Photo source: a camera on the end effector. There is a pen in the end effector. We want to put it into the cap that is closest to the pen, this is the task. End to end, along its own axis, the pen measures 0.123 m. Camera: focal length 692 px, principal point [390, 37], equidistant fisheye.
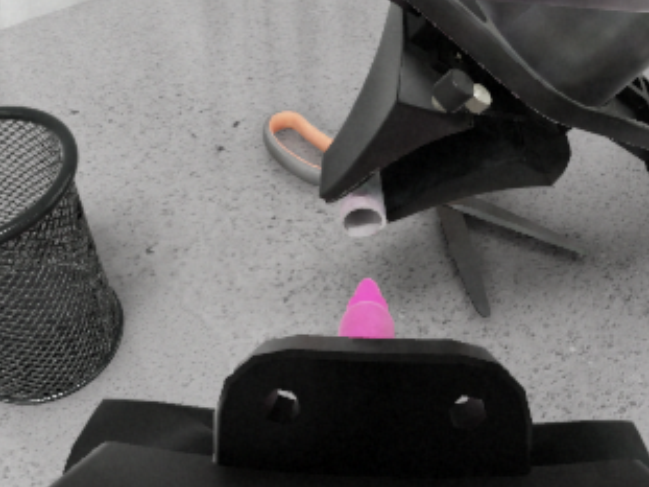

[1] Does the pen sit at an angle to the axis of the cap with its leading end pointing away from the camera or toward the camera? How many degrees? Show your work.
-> If it were straight, the pen would be seen about 51° from end-on
It's seen about 29° from end-on
Its rear end leans 51 - 29 = 22° toward the camera, so its leading end points away from the camera
Answer: 22 degrees away

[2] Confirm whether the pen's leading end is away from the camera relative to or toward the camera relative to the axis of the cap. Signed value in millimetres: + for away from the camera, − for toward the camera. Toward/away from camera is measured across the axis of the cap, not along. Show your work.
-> Leading end at [368, 280], cap at [362, 221]
Gap along the axis ≈ 22.3 mm
Pushed straight in, it lands at [362, 228]
Its miss has a component of 6.1 px away from the camera
Scale that way ≈ 2.11 px/mm
Offset = 6.1 / 2.11 = 2.9 mm
Answer: 2.9

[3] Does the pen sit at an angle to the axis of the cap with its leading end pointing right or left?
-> right
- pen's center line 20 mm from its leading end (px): [367, 315]
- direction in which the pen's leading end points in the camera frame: [-0.02, -0.15, 0.99]
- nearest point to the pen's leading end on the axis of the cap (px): [368, 274]
